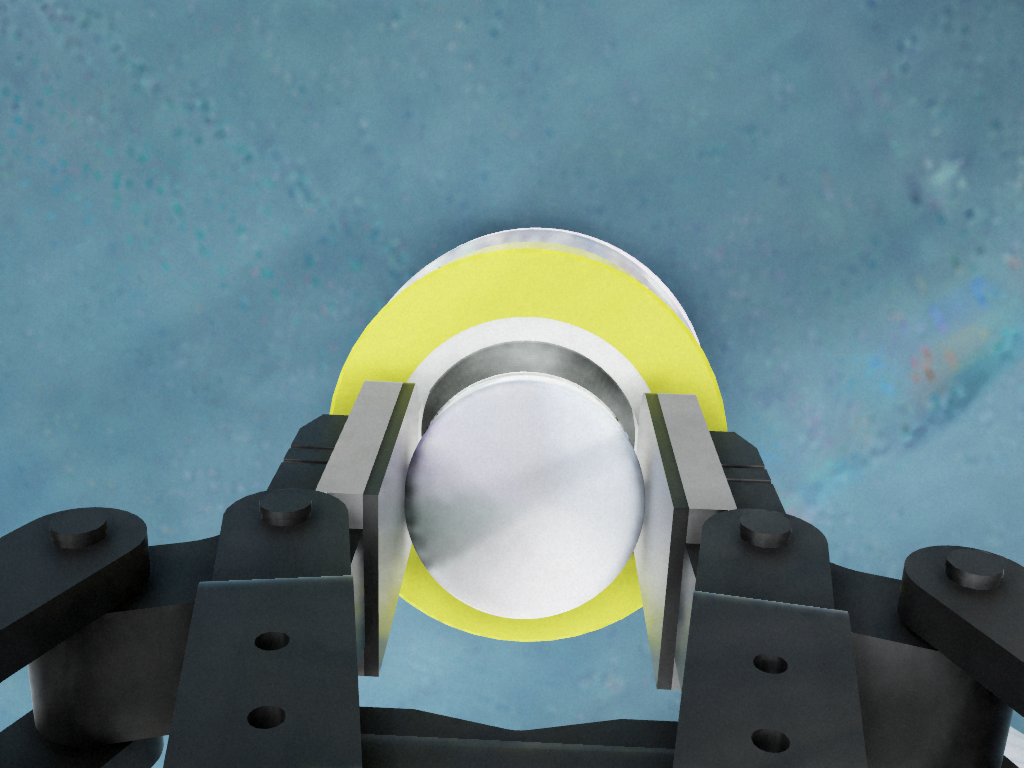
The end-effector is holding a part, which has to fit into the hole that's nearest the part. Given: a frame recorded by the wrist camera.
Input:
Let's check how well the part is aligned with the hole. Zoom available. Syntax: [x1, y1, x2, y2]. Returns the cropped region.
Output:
[290, 190, 820, 720]
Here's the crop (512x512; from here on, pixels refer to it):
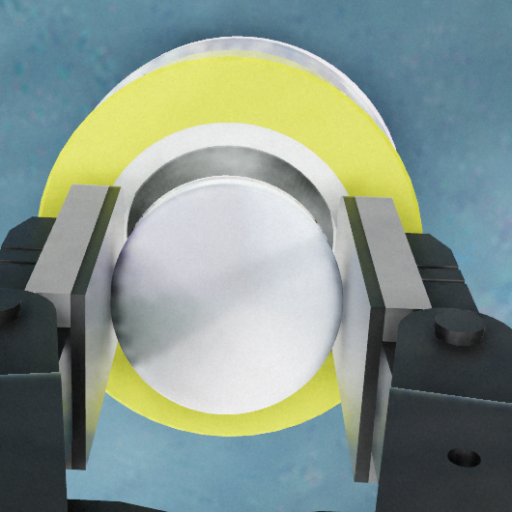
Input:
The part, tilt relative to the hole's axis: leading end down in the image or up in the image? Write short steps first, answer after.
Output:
Leading end at (227, 277)
10 mm back along its center line: (226, 289)
If it were straight, that would be at (226, 294)
The difference has a component of 5.0 px up in the image
At about 7.22 px/mm, that's 5.0 / 7.22 = 0.7 mm
Its back end leans asin(0.7 / 10) = 4° that way, so its leading end points down in the image
Answer: Down
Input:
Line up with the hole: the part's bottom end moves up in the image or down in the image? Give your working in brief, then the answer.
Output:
Leading end at (227, 277), hole at (228, 252)
Gap along the axis ≈ 2.1 mm
Pushed straight in, it lands at (228, 273)
Its miss has a component of 21.9 px down in the image
Scale that way ≈ 6.74 px/mm
Offset = 21.9 / 6.74 = 3.2 mm
Answer: Up
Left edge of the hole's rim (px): (118, 251)
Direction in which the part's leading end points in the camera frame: [0.02, -0.08, 1.00]
